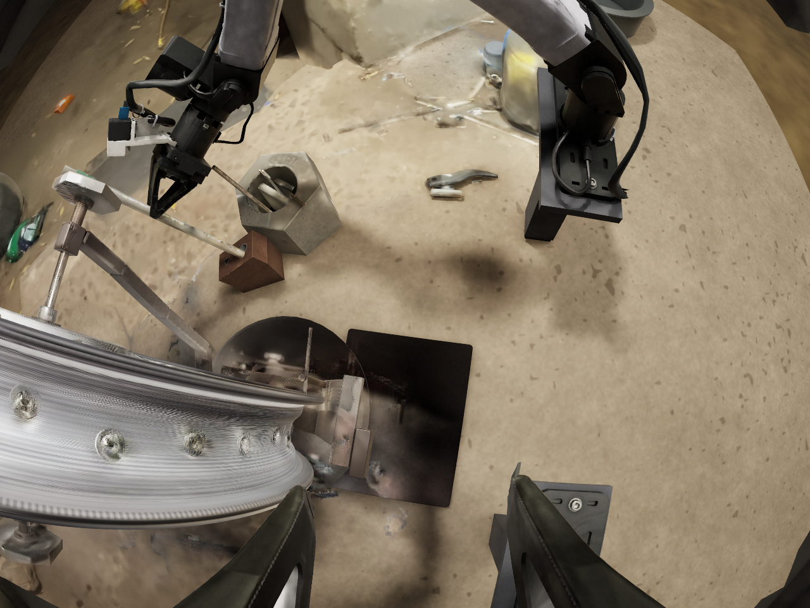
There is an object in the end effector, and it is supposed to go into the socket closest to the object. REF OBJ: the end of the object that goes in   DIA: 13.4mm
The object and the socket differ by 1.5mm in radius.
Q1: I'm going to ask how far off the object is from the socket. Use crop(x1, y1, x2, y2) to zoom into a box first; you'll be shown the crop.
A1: crop(190, 200, 290, 300)
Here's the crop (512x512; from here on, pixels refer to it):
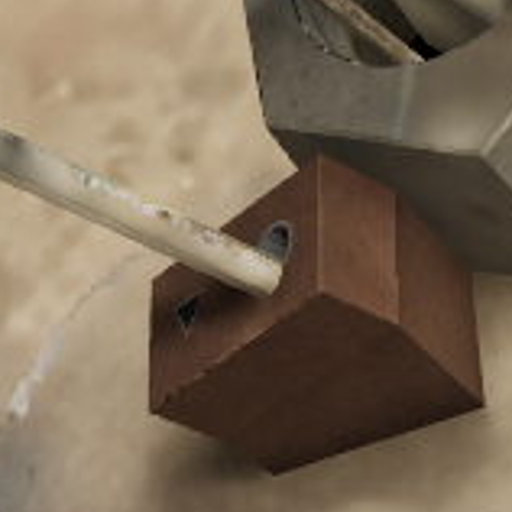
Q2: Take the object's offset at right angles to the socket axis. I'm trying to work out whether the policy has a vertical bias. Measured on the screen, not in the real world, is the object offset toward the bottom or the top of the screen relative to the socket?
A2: Bottom
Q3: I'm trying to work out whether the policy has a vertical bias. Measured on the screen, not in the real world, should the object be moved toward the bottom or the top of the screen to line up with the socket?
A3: Top
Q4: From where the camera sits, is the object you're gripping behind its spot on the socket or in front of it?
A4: In front
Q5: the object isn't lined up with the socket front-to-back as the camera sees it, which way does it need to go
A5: back, away from the camera
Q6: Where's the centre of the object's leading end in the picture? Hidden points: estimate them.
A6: (268, 278)
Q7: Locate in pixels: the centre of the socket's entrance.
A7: (273, 249)
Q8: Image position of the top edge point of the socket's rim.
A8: (283, 225)
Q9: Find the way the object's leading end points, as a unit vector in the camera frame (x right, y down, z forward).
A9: [0.51, 0.28, 0.82]
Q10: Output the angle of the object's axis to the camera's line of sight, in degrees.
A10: 58.7
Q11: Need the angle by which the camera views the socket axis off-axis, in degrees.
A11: 58.6
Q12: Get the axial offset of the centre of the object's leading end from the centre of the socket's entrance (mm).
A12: 1
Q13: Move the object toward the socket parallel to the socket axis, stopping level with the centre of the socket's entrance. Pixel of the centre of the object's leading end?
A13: (270, 279)
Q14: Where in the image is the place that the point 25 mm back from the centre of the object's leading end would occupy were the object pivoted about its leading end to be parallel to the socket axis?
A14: (206, 250)
